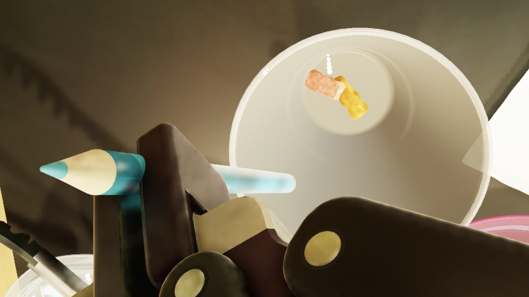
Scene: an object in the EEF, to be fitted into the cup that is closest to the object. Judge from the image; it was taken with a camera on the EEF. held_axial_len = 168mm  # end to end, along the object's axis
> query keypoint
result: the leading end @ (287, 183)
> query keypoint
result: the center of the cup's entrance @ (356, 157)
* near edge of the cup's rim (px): (365, 33)
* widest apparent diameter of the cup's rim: 251 px
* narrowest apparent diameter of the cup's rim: 238 px
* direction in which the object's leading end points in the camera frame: [0.31, 0.12, 0.95]
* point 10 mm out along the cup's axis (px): (357, 164)
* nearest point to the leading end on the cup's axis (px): (356, 159)
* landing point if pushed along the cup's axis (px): (287, 181)
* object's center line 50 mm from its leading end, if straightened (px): (276, 229)

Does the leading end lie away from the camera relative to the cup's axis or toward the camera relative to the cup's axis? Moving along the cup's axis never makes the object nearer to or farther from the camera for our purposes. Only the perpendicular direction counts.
away

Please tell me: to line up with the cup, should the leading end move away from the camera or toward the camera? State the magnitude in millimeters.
toward, 11.7 mm

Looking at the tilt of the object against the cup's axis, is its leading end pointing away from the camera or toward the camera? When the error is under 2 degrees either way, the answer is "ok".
away

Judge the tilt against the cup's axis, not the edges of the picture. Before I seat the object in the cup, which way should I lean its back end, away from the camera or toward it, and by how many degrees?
Away from the camera, by 17 degrees.

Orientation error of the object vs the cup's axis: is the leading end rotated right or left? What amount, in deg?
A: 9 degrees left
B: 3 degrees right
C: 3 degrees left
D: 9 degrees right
D
